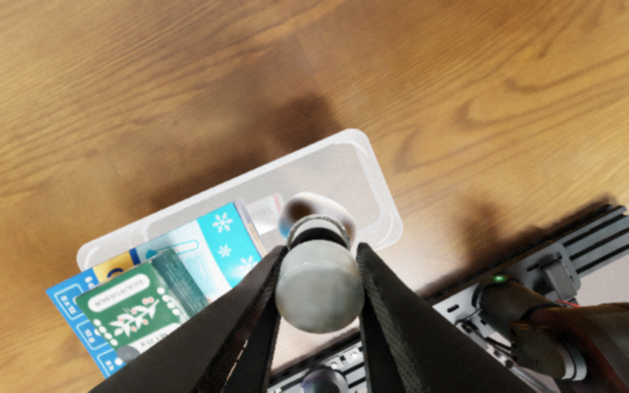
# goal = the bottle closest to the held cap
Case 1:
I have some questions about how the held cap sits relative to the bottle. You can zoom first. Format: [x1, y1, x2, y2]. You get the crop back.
[220, 170, 390, 340]
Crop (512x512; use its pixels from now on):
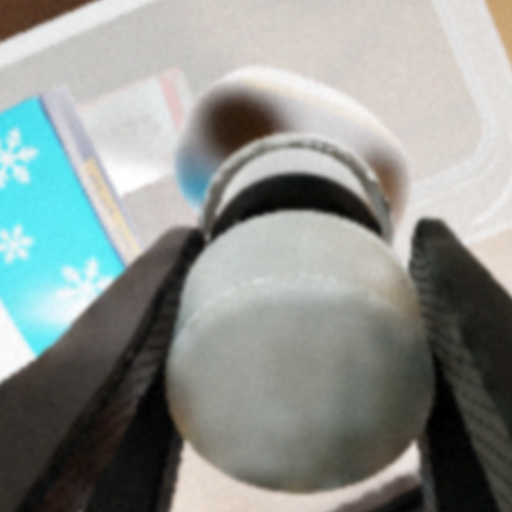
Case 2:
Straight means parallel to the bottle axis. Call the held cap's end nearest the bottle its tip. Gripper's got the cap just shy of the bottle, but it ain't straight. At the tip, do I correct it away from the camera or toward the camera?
Away
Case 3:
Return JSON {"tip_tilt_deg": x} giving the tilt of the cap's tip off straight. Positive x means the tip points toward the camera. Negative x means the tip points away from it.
{"tip_tilt_deg": 13}
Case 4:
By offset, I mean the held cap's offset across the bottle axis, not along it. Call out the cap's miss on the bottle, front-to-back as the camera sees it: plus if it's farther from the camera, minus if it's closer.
+5.5 mm
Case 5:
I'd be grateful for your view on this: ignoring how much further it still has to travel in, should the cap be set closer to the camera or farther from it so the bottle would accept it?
closer
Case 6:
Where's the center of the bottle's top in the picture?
(296, 262)
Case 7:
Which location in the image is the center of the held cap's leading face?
(299, 315)
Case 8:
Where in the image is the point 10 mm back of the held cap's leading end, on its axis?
(299, 370)
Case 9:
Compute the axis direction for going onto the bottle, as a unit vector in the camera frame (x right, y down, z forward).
[0.01, -0.08, 1.00]
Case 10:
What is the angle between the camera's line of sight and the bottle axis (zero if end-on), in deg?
20°
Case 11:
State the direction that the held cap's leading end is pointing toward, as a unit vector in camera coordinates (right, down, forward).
[0.02, -0.31, 0.95]
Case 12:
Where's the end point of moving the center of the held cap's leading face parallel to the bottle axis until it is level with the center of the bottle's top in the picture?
(298, 302)
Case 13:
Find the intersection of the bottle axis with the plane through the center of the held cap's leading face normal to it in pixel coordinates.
(296, 274)
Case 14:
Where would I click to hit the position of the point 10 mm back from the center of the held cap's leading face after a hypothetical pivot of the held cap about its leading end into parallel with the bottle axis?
(300, 352)
